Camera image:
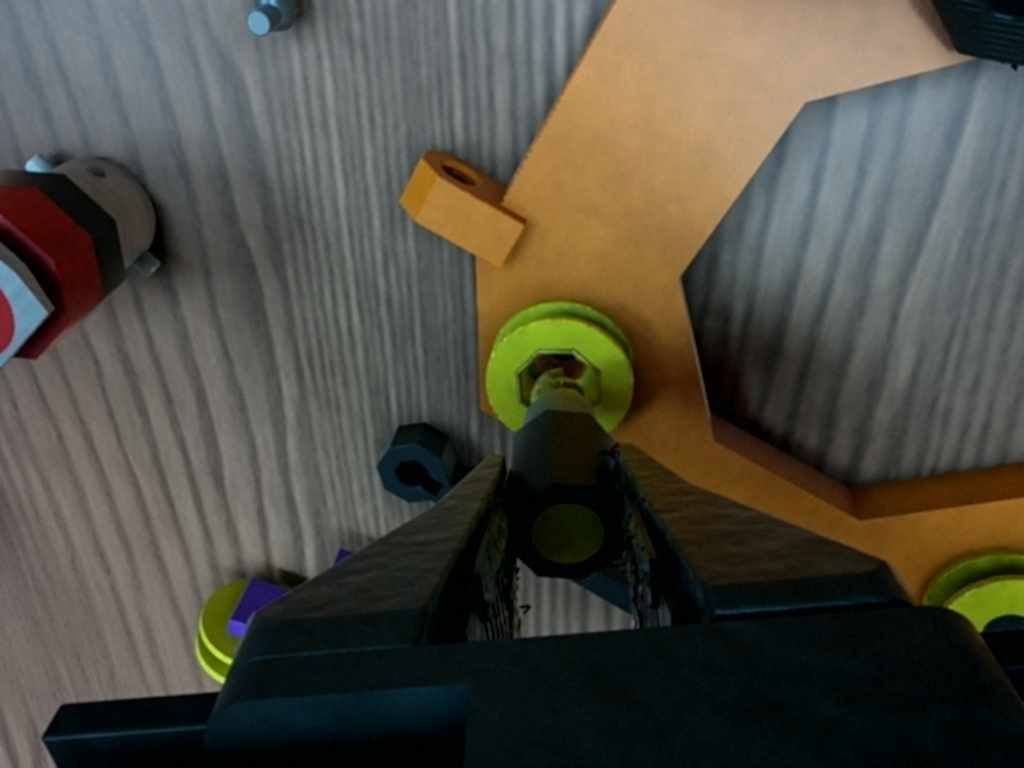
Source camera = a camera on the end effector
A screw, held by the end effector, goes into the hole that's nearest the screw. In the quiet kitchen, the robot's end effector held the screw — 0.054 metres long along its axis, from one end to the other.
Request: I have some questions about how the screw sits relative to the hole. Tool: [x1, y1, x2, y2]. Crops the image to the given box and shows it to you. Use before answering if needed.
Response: [460, 320, 660, 520]
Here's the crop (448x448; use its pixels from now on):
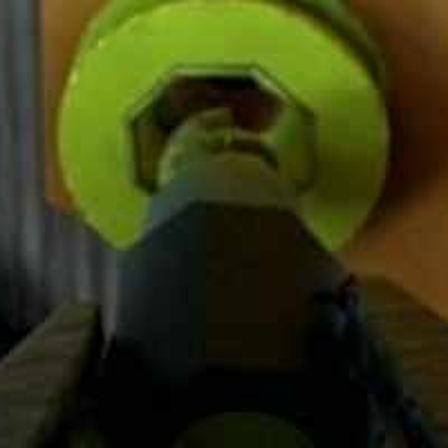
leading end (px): (218, 157)
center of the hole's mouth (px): (221, 151)
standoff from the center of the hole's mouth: 0.001 m
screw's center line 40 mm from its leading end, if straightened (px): (180, 396)
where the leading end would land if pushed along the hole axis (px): (219, 150)

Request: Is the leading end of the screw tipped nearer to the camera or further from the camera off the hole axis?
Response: further

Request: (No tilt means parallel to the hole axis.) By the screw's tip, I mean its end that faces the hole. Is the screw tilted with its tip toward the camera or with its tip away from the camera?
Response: It's tilted 3° with its tip away from the camera.

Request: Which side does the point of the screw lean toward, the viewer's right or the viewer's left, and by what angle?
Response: The viewer's left, 6°

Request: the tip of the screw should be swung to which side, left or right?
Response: right
